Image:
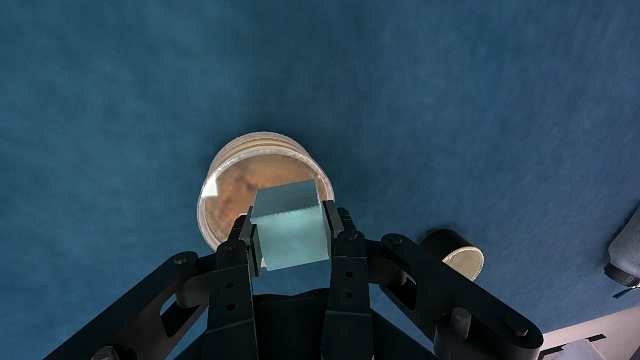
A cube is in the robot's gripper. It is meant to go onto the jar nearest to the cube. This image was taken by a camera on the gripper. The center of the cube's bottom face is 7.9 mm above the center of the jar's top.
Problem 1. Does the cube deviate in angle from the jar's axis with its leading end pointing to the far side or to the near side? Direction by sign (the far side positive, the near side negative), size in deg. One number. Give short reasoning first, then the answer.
If it were straight, the cube would be seen about 31° from end-on
It's seen about 33° from end-on
Its tail end leans 33 - 31 = 2° to the far side, so its leading end points to the near side
Answer: -2
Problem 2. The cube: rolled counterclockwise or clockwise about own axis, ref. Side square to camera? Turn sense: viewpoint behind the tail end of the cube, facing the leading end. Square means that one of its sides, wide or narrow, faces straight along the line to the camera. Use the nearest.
counterclockwise
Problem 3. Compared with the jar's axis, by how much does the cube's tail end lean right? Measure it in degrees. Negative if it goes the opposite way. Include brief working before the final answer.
Leading end at [292, 208]
30 mm back along its center line: [292, 239]
If it were straight, that would be at [301, 235]
The difference has a component of 9.9 px left
At about 1.91 px/mm, that's 9.9 / 1.91 = 5.2 mm
Its tail end leans asin(5.2 / 30) = 10° that way, so its leading end points right
Answer: -10
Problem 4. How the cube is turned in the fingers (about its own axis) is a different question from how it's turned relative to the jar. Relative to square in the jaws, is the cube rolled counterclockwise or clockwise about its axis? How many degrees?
8° counterclockwise
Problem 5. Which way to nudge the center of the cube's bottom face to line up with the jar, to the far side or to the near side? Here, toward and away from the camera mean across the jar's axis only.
far side
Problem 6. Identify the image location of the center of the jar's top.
[270, 214]
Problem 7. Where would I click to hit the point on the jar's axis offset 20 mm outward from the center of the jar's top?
[274, 231]
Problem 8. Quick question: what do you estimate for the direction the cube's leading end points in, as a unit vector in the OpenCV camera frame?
[-0.10, -0.45, 0.89]
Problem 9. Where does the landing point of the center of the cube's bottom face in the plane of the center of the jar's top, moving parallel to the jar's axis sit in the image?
[289, 202]
